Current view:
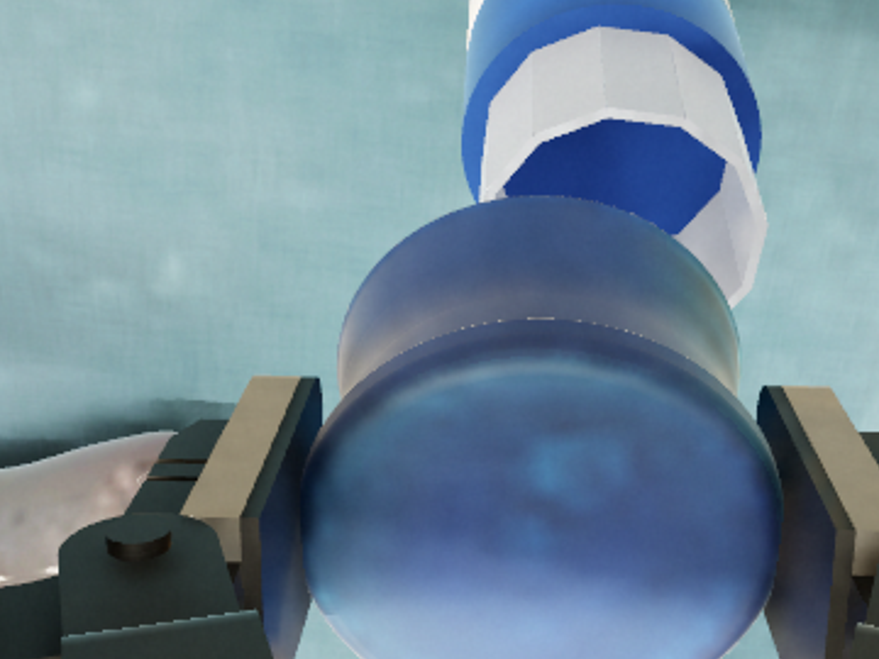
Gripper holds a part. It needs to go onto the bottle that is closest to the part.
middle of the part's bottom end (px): (538, 372)
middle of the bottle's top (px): (620, 241)
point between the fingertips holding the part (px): (538, 482)
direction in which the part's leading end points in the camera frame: [0.02, -0.53, 0.85]
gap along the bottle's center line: 34.1 mm
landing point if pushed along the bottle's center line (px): (537, 229)
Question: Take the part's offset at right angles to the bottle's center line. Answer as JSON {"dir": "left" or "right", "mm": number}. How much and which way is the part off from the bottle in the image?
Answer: {"dir": "left", "mm": 11.2}
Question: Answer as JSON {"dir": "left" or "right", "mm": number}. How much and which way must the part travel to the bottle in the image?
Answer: {"dir": "right", "mm": 11.2}
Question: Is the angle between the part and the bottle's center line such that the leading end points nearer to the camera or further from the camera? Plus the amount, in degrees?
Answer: further, 1°
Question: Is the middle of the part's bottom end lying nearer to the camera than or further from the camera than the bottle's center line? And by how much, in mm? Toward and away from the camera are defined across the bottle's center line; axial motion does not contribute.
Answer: nearer, 2.6 mm
